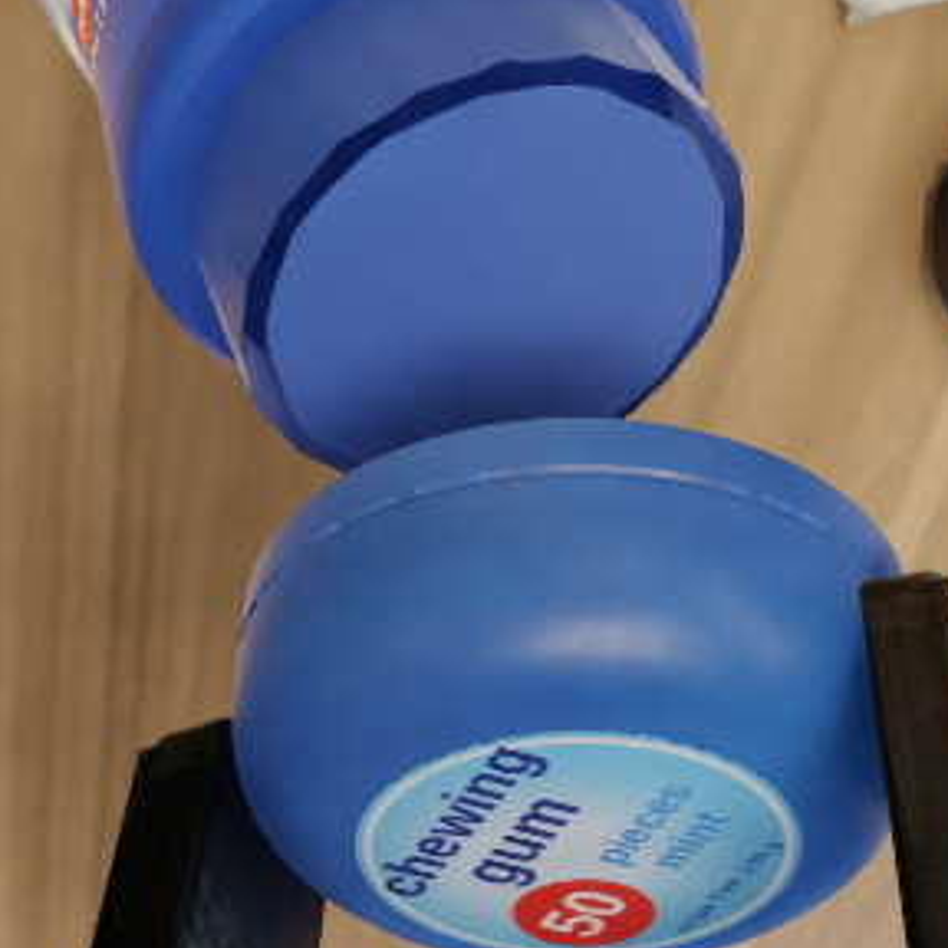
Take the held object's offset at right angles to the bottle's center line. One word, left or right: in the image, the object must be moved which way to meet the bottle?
right
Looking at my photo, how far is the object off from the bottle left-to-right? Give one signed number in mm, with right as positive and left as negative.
-8 mm
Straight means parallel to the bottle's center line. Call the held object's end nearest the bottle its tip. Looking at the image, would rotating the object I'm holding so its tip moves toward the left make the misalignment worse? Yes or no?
No
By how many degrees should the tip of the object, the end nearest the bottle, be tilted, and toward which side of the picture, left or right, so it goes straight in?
22° to the left
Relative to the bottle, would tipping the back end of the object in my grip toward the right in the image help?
Yes
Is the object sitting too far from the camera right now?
Yes
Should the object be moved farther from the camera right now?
No
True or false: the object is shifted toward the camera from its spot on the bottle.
False
